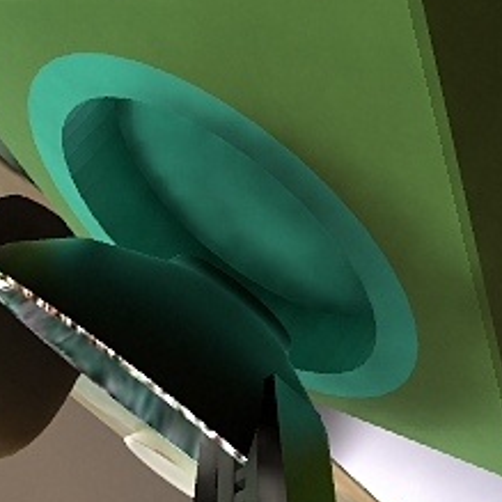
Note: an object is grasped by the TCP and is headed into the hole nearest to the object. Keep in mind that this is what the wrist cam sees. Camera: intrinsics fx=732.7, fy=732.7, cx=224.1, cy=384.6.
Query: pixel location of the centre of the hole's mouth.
(211, 254)
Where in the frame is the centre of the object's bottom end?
(233, 303)
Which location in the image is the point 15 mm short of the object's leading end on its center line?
(186, 362)
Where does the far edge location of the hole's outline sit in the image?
(178, 305)
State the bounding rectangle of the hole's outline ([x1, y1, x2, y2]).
[61, 98, 376, 373]
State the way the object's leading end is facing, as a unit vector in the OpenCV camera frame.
[0.61, -0.78, 0.16]
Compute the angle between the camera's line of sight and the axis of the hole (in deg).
66
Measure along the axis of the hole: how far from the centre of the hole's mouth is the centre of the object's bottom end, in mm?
3.9 mm
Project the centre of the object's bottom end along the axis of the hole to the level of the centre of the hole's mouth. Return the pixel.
(244, 289)
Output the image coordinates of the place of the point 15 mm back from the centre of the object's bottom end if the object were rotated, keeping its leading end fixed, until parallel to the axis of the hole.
(188, 361)
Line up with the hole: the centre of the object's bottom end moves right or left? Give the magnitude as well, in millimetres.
9.2 mm left
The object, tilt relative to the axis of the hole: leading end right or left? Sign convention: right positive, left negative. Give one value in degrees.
+1
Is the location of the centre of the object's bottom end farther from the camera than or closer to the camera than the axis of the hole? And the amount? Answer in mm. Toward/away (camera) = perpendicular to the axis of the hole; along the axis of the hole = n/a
3.4 mm farther
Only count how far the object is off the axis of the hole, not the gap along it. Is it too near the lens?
No
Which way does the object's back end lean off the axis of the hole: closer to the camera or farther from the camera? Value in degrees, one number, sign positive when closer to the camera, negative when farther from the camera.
-7
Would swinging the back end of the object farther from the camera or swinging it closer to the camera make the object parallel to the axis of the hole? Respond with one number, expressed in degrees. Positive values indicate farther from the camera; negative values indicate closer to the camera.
-7
